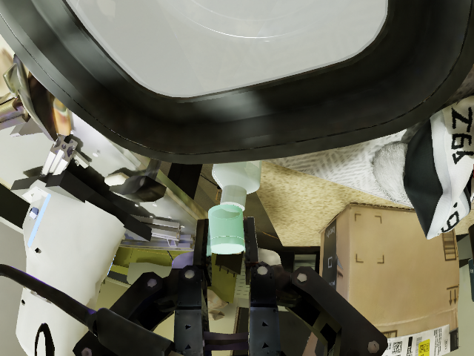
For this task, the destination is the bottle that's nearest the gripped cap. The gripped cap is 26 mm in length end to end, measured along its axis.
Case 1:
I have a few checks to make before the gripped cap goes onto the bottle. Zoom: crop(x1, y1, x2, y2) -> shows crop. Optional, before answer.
crop(170, 160, 280, 270)
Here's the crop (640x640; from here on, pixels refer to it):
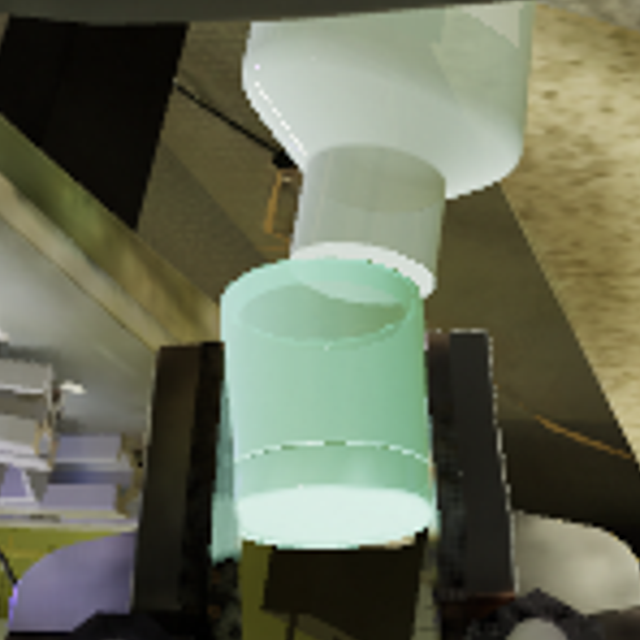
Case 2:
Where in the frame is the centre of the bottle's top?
(361, 275)
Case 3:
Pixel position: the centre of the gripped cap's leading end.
(321, 301)
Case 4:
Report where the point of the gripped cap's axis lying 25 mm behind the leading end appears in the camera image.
(328, 516)
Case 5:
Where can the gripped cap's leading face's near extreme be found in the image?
(326, 255)
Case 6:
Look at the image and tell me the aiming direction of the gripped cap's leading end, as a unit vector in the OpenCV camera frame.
[-0.05, -0.83, 0.55]
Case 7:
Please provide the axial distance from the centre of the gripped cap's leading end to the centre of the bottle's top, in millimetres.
7.5 mm
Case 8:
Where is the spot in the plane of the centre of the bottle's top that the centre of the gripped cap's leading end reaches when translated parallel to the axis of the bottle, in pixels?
(331, 241)
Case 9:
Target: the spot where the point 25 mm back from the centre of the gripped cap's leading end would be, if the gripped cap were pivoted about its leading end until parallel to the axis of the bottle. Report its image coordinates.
(286, 517)
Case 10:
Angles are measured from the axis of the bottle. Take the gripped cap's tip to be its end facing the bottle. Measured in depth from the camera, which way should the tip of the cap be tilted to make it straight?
Toward the camera
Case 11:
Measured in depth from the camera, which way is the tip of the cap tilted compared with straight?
Away from the camera
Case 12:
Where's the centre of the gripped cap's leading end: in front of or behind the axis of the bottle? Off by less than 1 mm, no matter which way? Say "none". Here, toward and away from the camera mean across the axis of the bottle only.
in front
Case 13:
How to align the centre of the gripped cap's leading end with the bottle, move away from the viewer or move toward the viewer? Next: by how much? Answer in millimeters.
away, 8.4 mm
